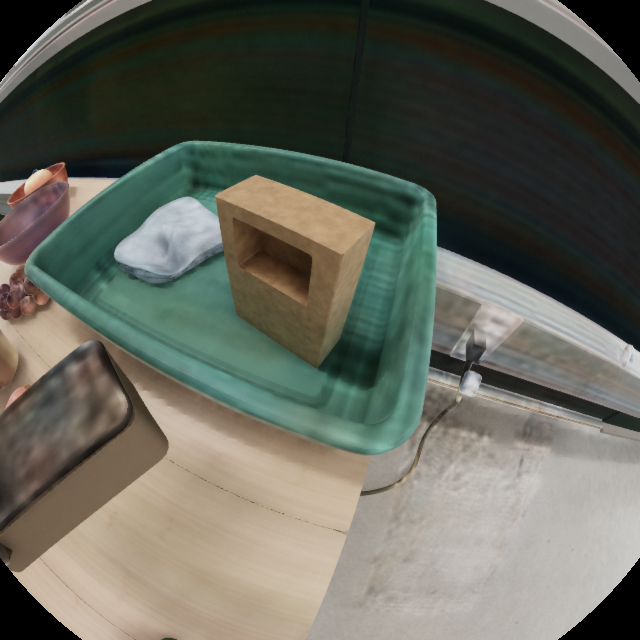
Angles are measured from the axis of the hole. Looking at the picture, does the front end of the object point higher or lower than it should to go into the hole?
lower
